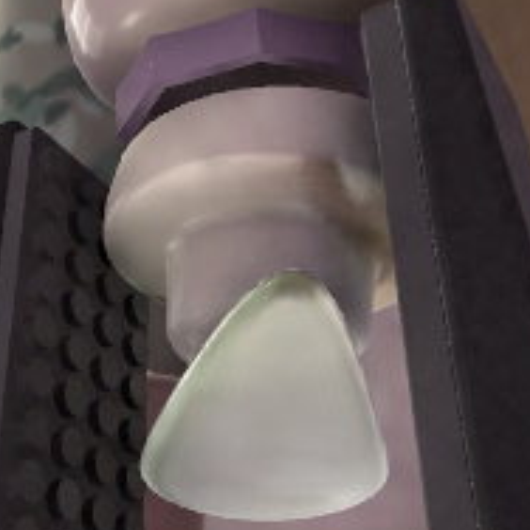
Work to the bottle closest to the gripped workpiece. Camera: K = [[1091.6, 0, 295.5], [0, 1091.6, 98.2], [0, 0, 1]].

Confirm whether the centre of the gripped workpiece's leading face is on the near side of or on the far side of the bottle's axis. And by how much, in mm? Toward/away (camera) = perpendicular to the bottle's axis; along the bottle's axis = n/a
far side, 2.1 mm
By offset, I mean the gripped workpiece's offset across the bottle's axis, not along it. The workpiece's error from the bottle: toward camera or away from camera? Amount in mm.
Away from camera, 2.1 mm.
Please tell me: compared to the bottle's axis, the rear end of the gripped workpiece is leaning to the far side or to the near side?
near side
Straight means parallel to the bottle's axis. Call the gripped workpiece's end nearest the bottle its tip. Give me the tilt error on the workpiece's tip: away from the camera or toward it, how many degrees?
Away from the camera, 10°
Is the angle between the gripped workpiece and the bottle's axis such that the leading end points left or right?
right
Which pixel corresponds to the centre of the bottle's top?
(259,128)
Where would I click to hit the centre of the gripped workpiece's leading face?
(283,182)
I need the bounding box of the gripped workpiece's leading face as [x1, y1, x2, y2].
[117, 78, 449, 265]
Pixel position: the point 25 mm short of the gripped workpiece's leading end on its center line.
(280,441)
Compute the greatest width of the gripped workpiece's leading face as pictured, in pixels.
332 px
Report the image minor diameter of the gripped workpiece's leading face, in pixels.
187 px
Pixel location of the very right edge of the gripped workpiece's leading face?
(449,179)
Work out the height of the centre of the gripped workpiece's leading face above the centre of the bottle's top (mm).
4.9 mm
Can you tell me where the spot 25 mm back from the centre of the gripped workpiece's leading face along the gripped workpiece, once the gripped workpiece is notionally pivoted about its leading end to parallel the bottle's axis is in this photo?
(310,454)
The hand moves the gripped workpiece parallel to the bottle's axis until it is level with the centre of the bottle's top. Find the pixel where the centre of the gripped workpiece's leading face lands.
(279,136)
